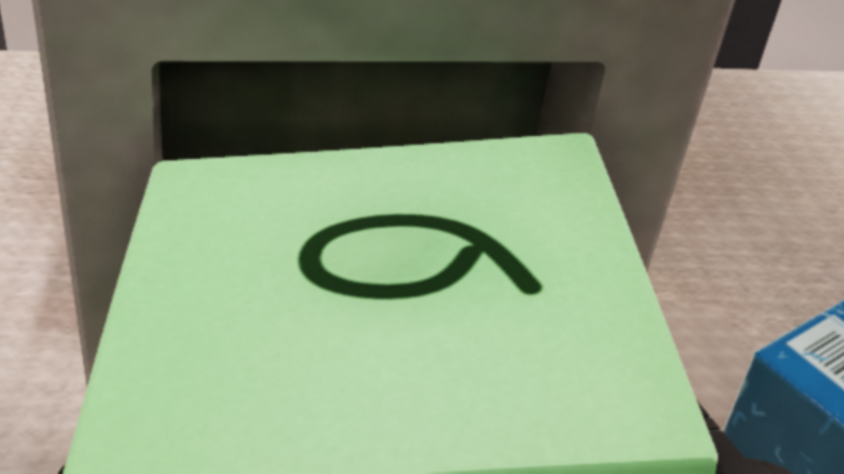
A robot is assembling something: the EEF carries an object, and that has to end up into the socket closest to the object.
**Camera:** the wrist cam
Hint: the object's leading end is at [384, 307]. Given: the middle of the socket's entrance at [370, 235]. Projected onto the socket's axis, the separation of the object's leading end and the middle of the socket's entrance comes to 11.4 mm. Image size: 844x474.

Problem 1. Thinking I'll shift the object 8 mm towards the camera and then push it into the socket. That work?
No. Swing the object's rear end 6 degrees right and 6 degrees away from the camera, pivoting on its leading end. Turn it 7 degrees clockwise, as seen from its rear end. Then make that move, and slide it straight in.

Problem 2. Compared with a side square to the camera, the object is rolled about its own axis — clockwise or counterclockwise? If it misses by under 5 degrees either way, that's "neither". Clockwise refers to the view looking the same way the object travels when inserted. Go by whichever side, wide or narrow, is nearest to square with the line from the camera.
neither

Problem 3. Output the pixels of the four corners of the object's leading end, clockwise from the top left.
[150, 154], [591, 128], [571, 428], [213, 454]

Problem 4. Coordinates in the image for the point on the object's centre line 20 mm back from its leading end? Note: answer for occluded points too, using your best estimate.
[388, 387]

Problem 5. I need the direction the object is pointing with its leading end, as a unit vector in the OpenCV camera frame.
[-0.06, -0.53, 0.85]

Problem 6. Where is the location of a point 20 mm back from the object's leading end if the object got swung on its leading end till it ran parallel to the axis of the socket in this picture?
[402, 394]

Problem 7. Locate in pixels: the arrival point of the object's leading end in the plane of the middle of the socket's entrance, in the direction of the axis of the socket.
[376, 264]

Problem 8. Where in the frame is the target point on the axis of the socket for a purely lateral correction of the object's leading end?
[379, 277]

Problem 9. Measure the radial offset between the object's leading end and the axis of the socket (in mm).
8
